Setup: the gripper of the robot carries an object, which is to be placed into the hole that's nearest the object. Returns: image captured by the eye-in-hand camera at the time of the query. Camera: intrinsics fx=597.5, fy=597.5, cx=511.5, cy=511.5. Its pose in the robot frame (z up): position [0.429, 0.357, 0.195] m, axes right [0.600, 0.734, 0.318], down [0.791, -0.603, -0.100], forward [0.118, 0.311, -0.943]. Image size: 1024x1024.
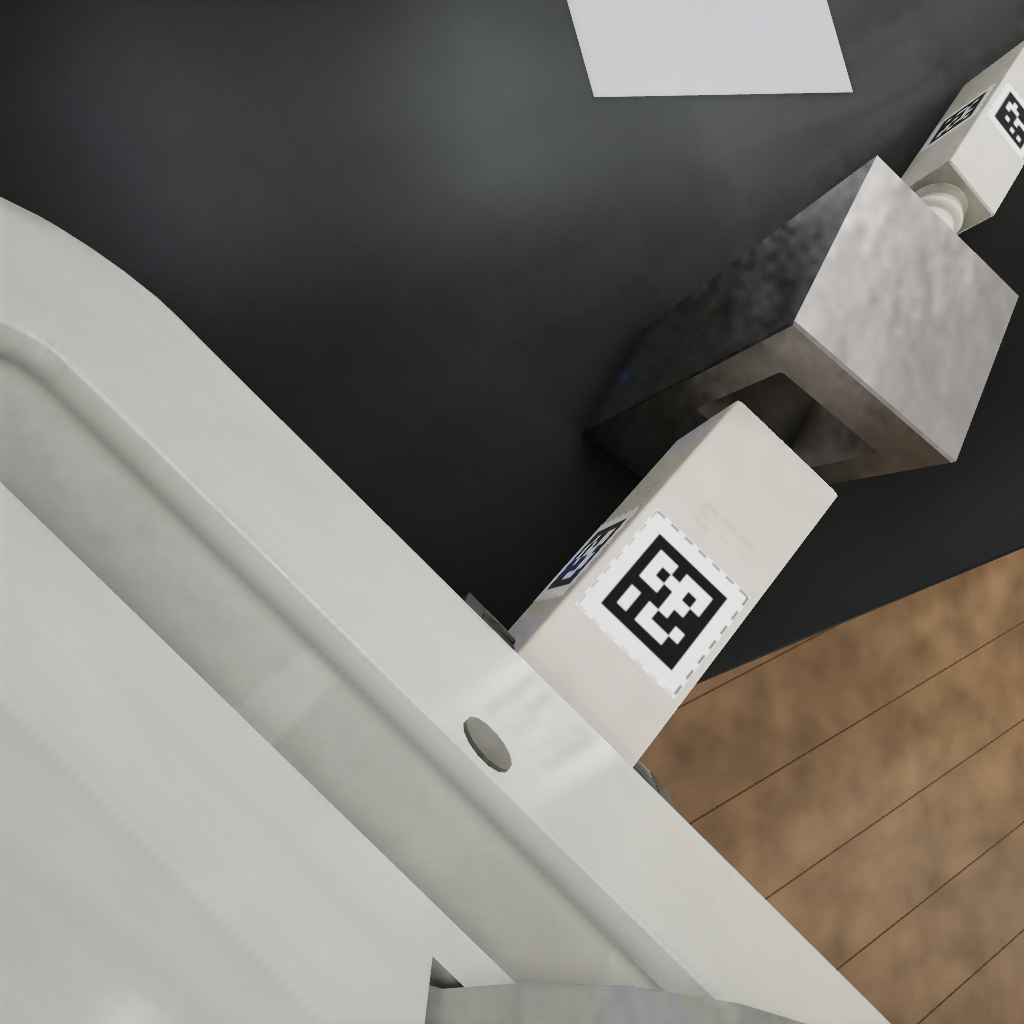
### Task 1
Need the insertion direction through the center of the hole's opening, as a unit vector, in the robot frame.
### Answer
[-0.33, 0.94, 0.00]

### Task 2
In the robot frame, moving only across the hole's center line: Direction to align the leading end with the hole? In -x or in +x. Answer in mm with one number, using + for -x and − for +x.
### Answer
-3.5

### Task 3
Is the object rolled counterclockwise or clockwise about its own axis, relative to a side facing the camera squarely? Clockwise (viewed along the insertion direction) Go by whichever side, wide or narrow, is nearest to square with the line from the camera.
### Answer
Clockwise

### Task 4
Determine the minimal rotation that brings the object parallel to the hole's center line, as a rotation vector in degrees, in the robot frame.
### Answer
[-2, -1, 12]

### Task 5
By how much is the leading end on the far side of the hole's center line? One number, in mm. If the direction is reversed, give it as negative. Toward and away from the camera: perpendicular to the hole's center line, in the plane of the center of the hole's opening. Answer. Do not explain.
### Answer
-2.7

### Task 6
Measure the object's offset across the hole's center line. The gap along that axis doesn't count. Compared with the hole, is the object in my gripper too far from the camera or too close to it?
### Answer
It's too close to the camera.

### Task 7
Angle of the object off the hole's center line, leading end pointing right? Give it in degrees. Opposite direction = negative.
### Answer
11

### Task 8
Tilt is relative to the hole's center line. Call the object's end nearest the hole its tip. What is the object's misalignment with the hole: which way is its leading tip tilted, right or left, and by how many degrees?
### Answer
Right, 11 degrees

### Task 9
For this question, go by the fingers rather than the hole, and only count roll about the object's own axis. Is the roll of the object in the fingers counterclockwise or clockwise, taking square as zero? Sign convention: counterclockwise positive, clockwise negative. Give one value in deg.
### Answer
1

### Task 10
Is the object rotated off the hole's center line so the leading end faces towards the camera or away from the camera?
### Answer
Away

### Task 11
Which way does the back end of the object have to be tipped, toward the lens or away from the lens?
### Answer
Away from the lens

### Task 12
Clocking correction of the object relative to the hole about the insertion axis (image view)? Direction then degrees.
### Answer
CW 9 deg

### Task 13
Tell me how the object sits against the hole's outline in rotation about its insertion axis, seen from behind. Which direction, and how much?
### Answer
Counterclockwise, 9 degrees

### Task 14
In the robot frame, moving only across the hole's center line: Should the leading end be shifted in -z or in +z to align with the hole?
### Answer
-z

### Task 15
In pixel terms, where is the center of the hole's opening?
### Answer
(779, 429)

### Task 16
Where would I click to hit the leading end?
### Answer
(750, 464)

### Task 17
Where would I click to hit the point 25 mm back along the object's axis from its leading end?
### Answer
(692, 535)

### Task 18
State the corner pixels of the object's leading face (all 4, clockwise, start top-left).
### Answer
(676, 440), (740, 397), (840, 494), (759, 518)

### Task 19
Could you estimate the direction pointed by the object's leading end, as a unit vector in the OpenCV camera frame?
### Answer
[0.67, -0.70, 0.27]

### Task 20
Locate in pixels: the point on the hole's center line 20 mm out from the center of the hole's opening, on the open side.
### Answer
(749, 492)

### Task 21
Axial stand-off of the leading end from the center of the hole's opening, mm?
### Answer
14.0 mm

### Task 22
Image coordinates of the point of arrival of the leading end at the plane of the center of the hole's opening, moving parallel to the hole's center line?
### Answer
(772, 420)

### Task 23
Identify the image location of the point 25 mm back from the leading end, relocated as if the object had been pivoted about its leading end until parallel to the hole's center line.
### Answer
(709, 548)
